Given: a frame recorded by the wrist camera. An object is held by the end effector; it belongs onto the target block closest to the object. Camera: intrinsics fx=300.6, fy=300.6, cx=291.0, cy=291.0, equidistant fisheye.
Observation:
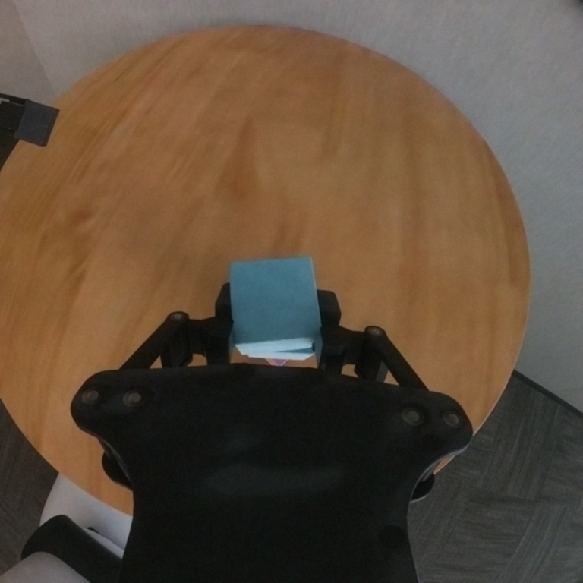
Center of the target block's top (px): (282, 319)
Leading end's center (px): (272, 317)
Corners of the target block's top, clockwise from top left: (250, 284), (316, 289), (314, 354), (245, 350)
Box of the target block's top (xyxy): [245, 284, 316, 354]
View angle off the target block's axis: 13°
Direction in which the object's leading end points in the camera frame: [-0.08, 0.31, 0.95]
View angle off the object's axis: 13°
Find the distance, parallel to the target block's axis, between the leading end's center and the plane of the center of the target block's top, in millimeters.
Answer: Unclear when looking along the axis: roughly 0 to 13 mm. A side view would help.
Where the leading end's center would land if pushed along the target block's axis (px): (272, 318)
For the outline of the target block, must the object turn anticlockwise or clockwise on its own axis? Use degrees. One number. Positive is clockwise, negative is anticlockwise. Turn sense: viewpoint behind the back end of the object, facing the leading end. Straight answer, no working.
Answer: 9
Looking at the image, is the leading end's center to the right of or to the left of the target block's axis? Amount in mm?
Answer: 4.3 mm left
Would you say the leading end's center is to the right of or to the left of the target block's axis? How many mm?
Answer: 4.3 mm left
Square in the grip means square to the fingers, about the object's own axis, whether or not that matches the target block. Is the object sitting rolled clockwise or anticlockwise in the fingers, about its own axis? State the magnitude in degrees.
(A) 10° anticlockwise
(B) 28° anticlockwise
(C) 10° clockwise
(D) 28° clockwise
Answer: A
